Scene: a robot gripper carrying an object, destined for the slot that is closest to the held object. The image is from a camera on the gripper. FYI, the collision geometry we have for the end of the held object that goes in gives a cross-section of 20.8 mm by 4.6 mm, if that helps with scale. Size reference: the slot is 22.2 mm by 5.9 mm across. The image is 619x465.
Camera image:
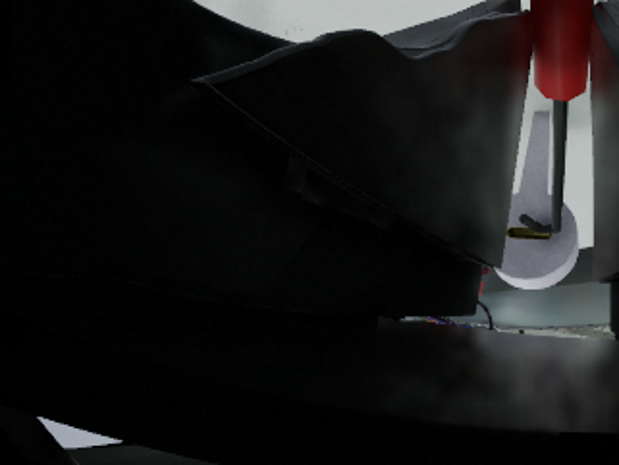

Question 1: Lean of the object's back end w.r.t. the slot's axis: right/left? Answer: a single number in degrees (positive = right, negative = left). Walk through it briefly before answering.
Leading end at (541, 230)
50 mm back along its center line: (539, 183)
If it were straight, that would be at (526, 187)
The difference has a component of 13.3 px right
At about 2.44 px/mm, that's 13.3 / 2.44 = 5.5 mm
Its back end leans asin(5.5 / 50) = 6° that way, so its leading end points left
So: 6

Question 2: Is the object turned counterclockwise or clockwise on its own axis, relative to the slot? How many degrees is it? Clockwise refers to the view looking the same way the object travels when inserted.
6° clockwise

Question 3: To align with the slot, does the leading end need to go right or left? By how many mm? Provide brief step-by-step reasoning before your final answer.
Leading end at (541, 230), slot at (528, 233)
Gap along the axis ≈ 4.3 mm
Pushed straight in, it lands at (542, 233)
Its miss has a component of 12.8 px right
Scale that way ≈ 1.93 px/mm
Offset = 12.8 / 1.93 = 6.6 mm
So: 6.6 mm left

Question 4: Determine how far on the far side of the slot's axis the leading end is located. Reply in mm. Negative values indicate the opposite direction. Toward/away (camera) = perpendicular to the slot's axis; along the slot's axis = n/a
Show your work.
Leading end at (541, 230), slot at (528, 233)
Gap along the axis ≈ 4.3 mm
Pushed straight in, it lands at (542, 233)
Its miss has a component of 5.1 px closer to the camera
Scale that way ≈ 1.76 px/mm
Offset = 5.1 / 1.76 = 2.9 mm
So: -2.9
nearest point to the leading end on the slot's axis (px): (527, 230)
